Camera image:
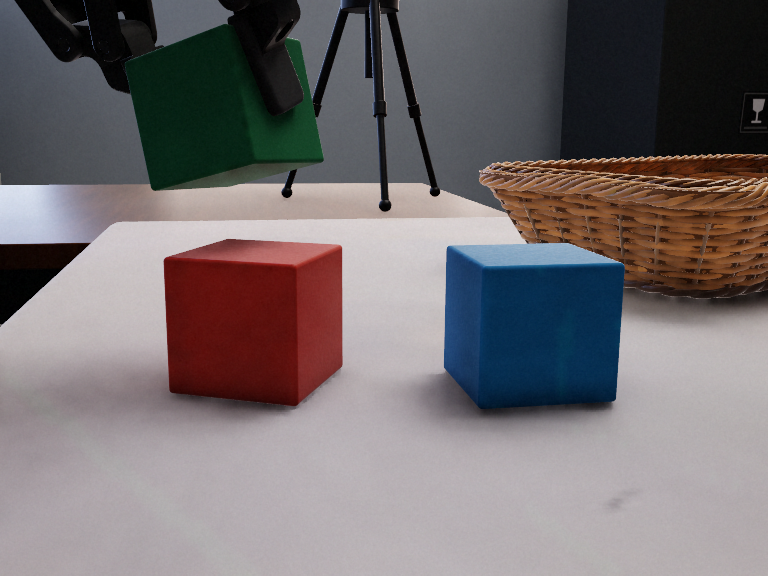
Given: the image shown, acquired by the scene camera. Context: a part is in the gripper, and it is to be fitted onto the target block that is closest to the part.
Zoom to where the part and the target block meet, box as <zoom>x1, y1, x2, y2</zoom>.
<zoom>40, 20, 380, 360</zoom>
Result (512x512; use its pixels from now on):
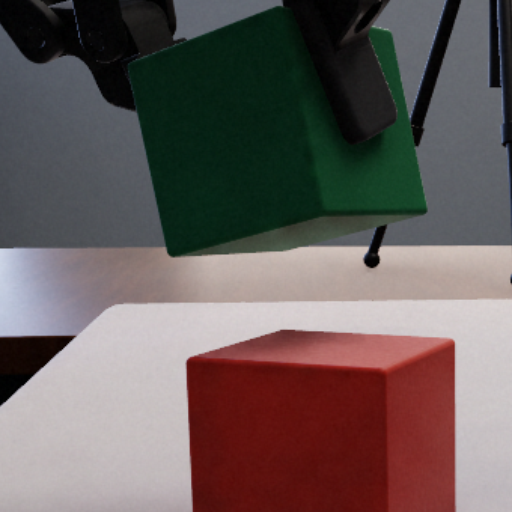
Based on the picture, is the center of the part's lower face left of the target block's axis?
yes
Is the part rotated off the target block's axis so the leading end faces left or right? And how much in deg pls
right, 10 degrees
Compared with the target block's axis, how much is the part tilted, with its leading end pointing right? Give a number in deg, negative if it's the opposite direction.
10
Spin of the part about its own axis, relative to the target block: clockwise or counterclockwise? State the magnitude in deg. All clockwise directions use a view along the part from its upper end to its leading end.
clockwise, 11 degrees
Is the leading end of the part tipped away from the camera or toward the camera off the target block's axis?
toward
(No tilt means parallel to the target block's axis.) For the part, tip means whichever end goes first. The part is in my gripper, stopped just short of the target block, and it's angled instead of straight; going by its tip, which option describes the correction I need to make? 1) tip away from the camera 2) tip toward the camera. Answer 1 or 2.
1
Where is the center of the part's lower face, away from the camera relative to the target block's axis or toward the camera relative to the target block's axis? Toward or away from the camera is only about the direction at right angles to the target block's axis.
away
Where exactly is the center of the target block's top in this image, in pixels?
(327,346)
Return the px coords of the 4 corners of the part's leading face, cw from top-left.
(165,258), (323,215), (430,213), (284,252)
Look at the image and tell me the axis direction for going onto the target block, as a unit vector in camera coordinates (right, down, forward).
[-0.01, 0.98, 0.20]
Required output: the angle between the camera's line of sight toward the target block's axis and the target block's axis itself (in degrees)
81 degrees
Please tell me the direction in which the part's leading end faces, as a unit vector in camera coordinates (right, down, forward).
[0.20, 0.98, 0.05]
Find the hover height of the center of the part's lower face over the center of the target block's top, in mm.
24.7 mm
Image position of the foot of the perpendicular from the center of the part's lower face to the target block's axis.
(325,244)
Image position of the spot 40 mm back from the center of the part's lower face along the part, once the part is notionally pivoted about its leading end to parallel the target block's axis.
(298,76)
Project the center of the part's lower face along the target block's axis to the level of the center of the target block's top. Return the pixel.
(304,329)
